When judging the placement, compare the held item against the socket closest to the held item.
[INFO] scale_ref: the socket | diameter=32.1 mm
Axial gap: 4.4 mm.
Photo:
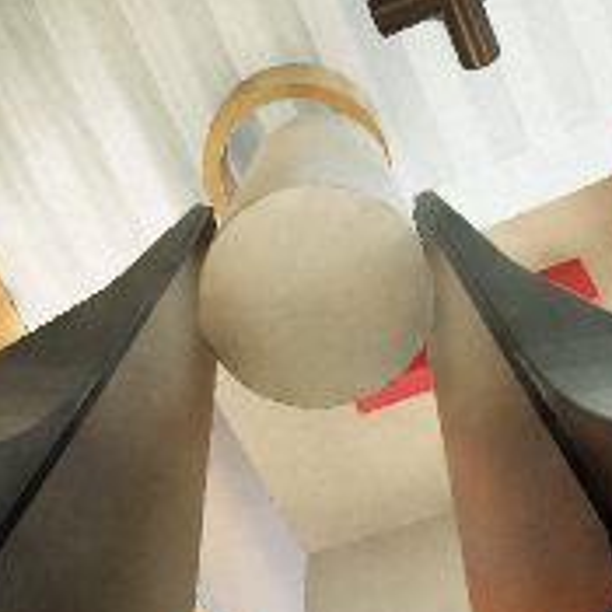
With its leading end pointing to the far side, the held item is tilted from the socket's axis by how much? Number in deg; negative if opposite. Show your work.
If it were straight, the held item would be seen about 22° from end-on
It's seen about 10° from end-on
Its tail end leans 22 - 10 = 12° to the near side, so its leading end points to the far side
=> 12
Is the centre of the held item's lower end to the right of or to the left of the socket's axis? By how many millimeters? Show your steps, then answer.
Leading end at (319, 181), socket at (296, 172)
Gap along the axis ≈ 4.4 mm
Pushed straight in, it lands at (319, 174)
Its miss has a component of 23.2 px right
Scale that way ≈ 4.71 px/mm
Offset = 23.2 / 4.71 = 4.9 mm
=> 4.9 mm right
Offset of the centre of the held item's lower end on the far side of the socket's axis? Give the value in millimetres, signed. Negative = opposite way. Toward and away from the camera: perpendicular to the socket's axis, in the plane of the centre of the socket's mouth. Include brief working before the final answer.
Leading end at (319, 181), socket at (296, 172)
Gap along the axis ≈ 4.4 mm
Pushed straight in, it lands at (319, 174)
Its miss has a component of 1.5 px to the far side
Scale that way ≈ 4.34 px/mm
Offset = 1.5 / 4.34 = 0.3 mm
=> 0.3
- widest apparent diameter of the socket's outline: 153 px
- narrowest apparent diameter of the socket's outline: 140 px
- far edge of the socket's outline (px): (295, 240)
